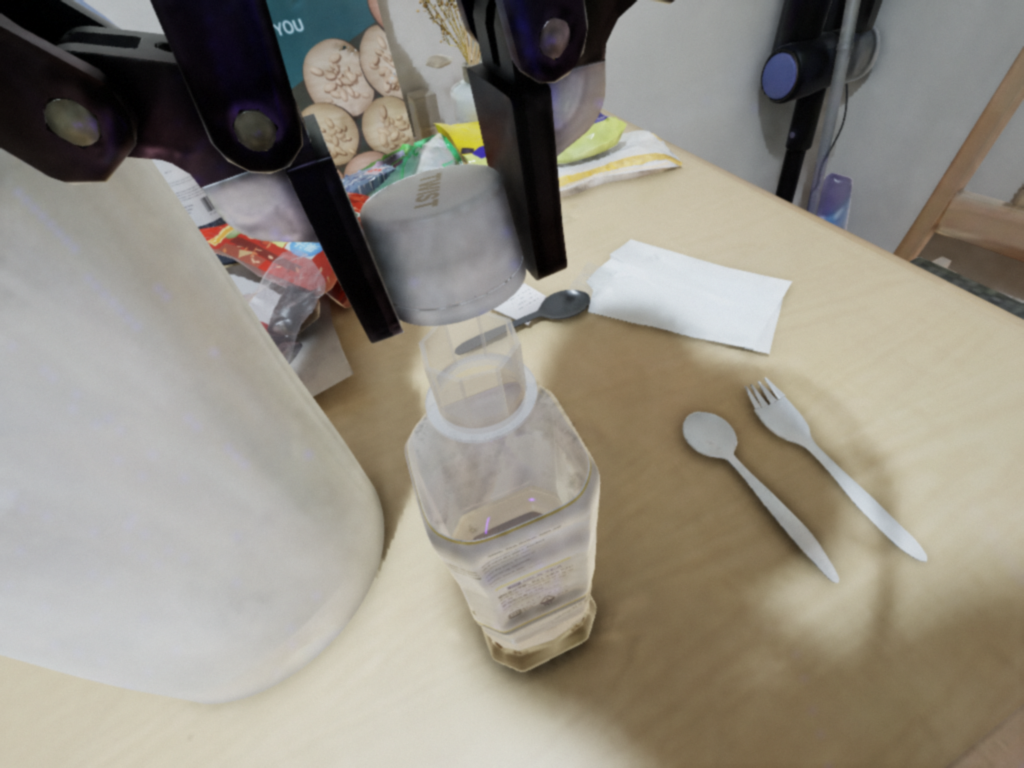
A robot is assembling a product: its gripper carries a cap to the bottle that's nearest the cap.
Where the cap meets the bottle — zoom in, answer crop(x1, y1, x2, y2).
crop(300, 180, 580, 460)
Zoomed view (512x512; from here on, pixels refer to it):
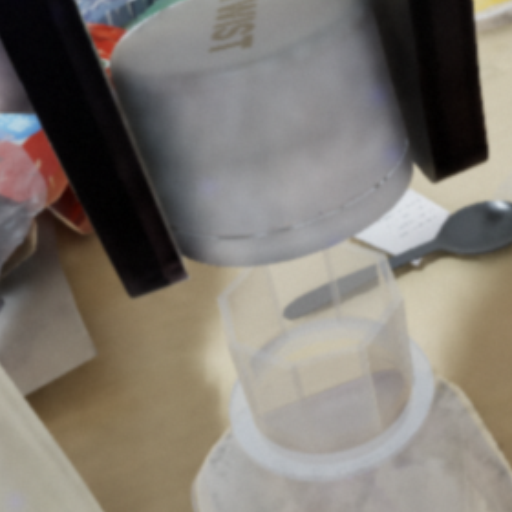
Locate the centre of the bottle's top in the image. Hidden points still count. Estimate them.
(308, 297)
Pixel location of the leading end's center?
(288, 190)
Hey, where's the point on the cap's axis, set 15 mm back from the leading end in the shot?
(251, 77)
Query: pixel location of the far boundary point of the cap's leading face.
(275, 137)
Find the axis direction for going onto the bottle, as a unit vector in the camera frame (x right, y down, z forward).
[0.11, 0.66, 0.74]
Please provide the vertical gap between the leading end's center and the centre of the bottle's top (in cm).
1.8
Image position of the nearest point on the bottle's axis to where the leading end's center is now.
(282, 192)
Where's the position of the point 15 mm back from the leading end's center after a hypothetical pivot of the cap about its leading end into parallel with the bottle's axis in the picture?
(262, 82)
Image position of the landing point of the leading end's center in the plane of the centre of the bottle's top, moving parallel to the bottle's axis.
(313, 296)
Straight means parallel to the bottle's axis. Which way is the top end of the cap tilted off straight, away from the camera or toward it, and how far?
Away from the camera, 8 degrees
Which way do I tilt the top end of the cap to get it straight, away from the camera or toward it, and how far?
Toward the camera, 8 degrees
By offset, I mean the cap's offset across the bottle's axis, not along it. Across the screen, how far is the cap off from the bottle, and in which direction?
1 mm to the right
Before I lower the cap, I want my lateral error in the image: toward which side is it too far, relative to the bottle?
The right.
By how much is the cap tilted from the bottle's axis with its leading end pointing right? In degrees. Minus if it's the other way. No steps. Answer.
4
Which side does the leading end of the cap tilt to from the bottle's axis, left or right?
Right
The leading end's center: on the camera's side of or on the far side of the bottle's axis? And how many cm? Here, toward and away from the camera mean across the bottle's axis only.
0.0 cm
